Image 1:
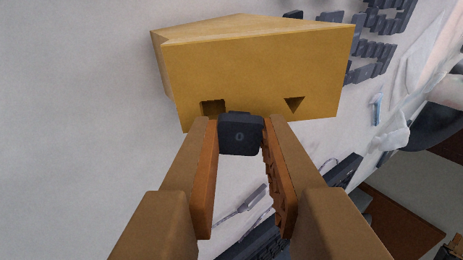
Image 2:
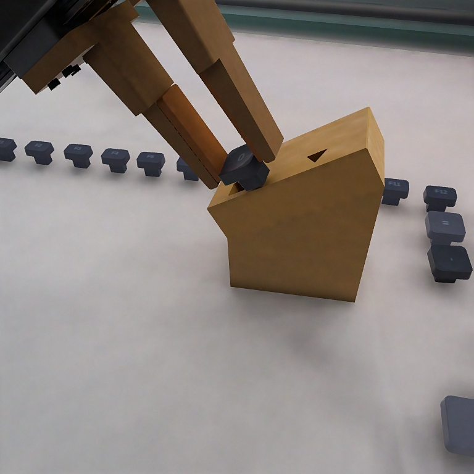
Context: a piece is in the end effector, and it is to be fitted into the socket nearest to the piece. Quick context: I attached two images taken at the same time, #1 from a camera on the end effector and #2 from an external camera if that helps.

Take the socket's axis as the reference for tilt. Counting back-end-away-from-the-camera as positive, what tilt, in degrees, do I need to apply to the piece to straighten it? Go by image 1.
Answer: -7 degrees

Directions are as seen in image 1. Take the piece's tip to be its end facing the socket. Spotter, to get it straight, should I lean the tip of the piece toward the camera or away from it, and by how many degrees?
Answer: Away from the camera, 7°

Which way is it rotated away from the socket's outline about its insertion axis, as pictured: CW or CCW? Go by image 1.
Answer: CW

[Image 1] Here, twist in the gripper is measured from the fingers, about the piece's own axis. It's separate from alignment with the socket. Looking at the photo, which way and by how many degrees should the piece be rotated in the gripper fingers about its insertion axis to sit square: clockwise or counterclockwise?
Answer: counterclockwise, 7°

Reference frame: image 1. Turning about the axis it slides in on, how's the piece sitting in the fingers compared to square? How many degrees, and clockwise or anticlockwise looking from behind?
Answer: 7 degrees clockwise

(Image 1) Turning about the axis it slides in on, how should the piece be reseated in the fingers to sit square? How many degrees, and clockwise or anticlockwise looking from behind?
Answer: 7 degrees anticlockwise

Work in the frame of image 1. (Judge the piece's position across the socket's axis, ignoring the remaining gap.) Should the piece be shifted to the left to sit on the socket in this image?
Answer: Yes

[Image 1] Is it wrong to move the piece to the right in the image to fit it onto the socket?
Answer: Yes

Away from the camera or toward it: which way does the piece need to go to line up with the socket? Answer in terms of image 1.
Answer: toward

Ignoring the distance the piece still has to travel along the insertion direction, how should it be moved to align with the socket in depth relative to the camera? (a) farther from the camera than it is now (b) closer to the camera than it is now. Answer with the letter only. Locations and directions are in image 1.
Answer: b

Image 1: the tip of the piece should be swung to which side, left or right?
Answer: left

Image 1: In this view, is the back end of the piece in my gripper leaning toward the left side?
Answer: Yes
